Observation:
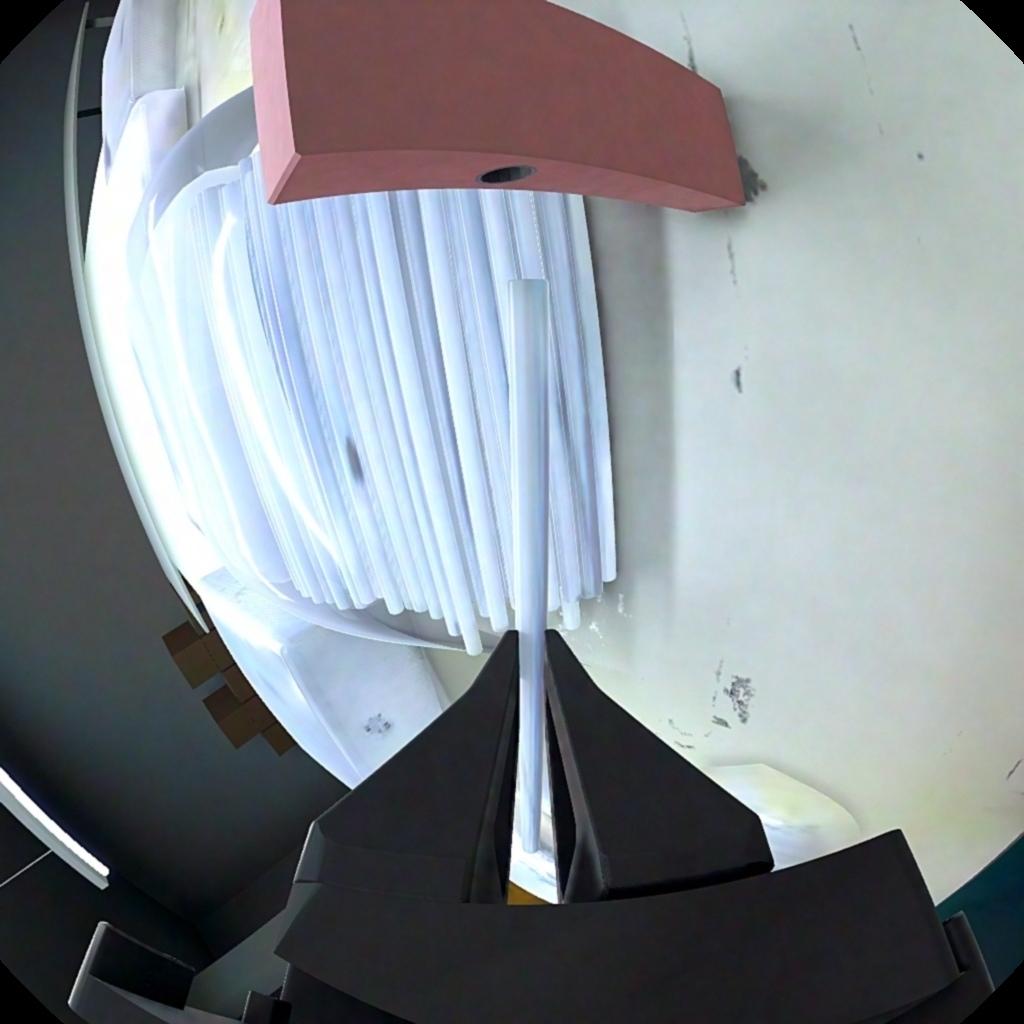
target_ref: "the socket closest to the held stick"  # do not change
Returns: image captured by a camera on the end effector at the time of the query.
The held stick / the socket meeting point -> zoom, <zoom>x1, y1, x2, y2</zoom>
<zoom>330, 100, 640, 410</zoom>
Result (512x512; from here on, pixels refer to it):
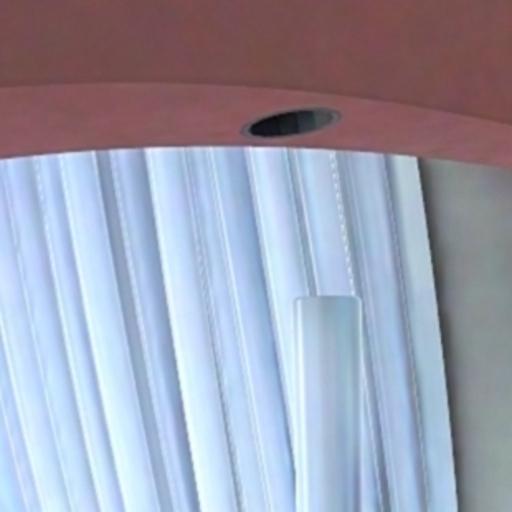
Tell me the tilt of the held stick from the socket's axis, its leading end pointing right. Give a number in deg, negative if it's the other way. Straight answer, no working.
8
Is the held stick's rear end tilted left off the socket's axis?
yes
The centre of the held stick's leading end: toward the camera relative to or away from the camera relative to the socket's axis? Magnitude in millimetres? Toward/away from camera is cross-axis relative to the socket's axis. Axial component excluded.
away, 4 mm
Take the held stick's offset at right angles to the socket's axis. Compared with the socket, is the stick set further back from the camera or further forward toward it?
Further back
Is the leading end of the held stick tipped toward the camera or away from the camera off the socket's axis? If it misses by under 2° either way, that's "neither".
neither
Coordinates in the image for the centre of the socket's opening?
[290, 123]
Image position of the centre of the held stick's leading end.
[326, 297]
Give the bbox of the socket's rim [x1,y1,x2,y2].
[248, 110, 333, 136]
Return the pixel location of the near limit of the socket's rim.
[288, 112]
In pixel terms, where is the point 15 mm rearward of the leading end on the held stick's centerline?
[328, 427]
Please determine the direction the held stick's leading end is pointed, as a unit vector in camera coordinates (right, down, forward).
[-0.03, -0.90, -0.43]
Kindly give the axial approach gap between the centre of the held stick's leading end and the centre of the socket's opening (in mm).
20 mm
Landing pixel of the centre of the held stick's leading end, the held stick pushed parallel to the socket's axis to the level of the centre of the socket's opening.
[295, 133]
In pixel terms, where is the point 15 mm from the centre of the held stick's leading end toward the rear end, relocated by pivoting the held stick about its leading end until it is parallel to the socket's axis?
[348, 426]
